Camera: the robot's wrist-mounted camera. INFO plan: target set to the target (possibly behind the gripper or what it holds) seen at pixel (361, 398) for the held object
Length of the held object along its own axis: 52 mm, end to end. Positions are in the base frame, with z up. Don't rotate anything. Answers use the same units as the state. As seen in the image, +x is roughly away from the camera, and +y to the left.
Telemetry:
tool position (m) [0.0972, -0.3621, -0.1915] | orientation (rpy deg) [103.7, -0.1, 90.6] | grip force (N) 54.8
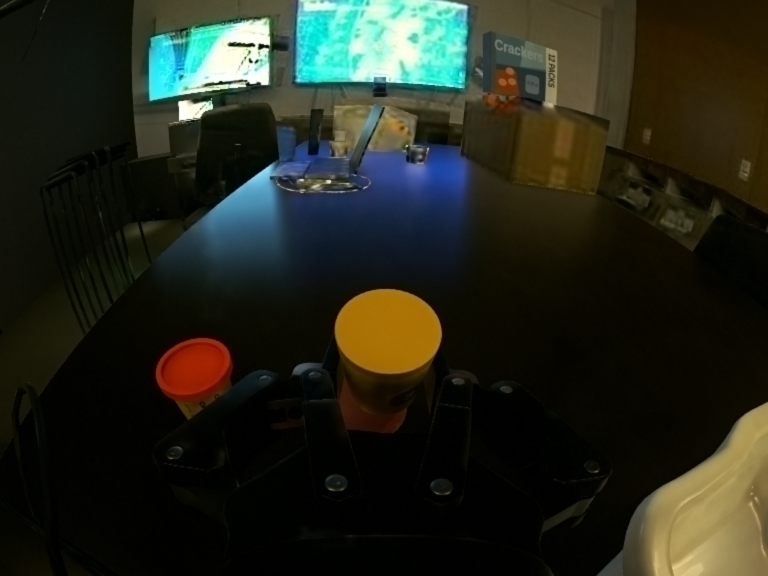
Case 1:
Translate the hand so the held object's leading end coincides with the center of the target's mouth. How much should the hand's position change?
[0.0012, 0.0121, -0.0137]
